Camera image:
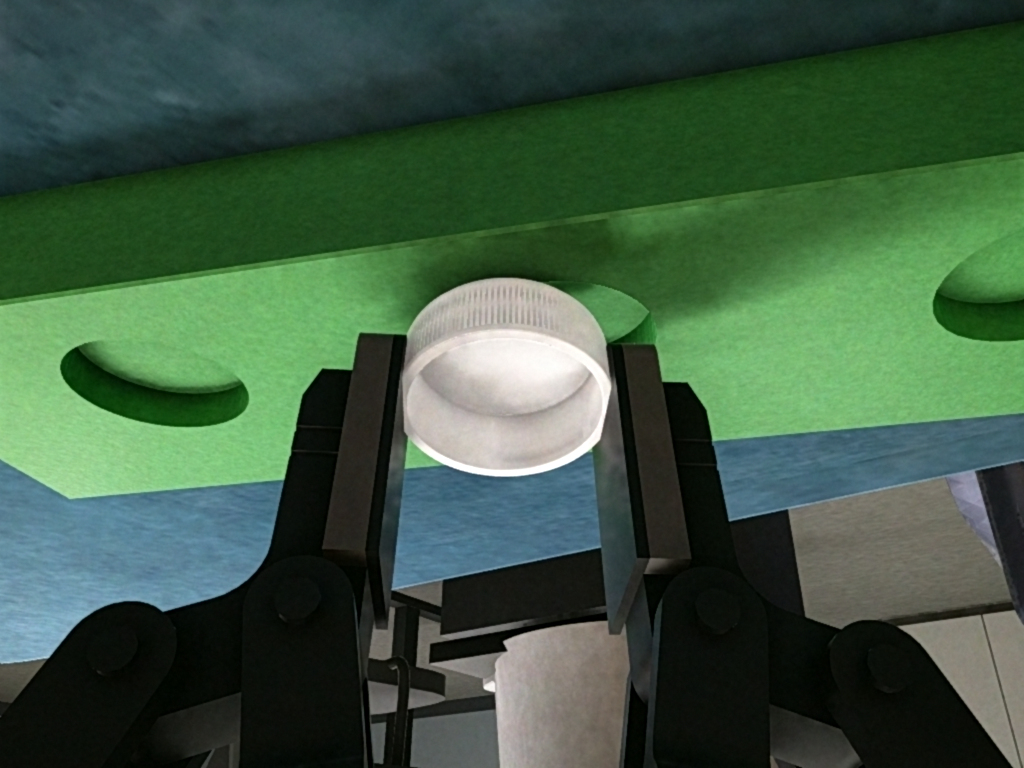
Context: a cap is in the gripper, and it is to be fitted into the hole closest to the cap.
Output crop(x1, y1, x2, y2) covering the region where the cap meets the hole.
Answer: crop(320, 70, 860, 610)
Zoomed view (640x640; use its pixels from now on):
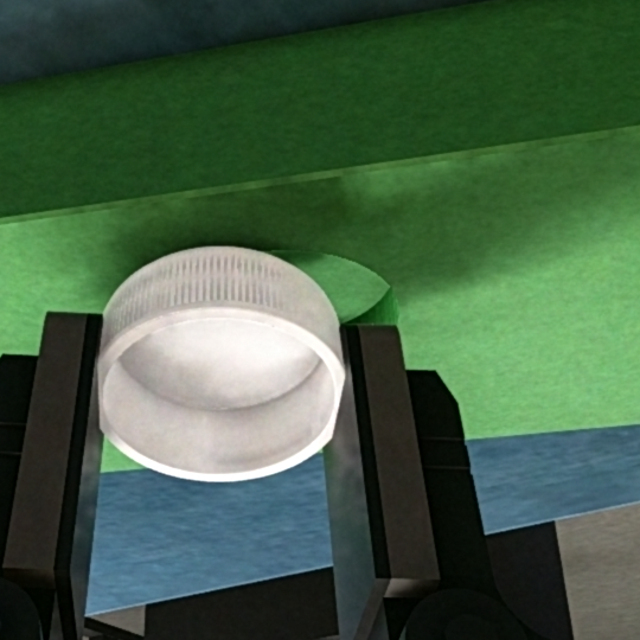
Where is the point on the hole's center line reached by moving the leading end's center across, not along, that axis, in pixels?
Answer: (282, 357)
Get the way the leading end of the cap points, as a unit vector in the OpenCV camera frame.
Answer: [-0.01, -0.73, 0.69]
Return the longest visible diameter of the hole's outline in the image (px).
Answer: 234 px
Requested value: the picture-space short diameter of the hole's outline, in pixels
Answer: 127 px
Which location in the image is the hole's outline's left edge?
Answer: (166, 320)
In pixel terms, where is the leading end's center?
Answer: (219, 329)
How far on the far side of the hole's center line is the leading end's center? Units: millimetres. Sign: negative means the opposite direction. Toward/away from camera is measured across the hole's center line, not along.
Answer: -7.5
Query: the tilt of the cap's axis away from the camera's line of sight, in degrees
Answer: 44 degrees
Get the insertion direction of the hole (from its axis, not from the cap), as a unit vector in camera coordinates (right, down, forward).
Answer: [0.01, -0.87, 0.50]
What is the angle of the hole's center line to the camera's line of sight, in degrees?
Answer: 57 degrees
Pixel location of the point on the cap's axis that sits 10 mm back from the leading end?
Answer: (219, 384)
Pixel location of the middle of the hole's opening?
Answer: (282, 320)
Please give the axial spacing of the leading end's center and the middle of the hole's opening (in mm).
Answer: 6.2 mm
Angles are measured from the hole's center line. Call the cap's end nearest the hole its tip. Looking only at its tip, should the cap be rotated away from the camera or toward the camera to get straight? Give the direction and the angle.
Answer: Toward the camera, 13°
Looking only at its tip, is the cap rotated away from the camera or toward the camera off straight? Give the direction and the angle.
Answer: Away from the camera, 13°
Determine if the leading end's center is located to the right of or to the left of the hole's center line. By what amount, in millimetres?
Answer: Left, 8.6 mm
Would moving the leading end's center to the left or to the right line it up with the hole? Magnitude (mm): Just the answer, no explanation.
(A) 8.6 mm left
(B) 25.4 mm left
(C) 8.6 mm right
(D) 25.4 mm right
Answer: C
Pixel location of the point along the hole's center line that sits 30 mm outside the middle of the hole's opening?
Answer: (286, 517)
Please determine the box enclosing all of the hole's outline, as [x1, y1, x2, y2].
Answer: [165, 250, 399, 377]
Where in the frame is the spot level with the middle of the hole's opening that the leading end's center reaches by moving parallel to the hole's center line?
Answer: (220, 290)
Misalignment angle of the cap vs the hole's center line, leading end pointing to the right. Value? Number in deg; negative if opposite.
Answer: -1
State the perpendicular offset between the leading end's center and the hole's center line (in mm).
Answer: 11.4 mm
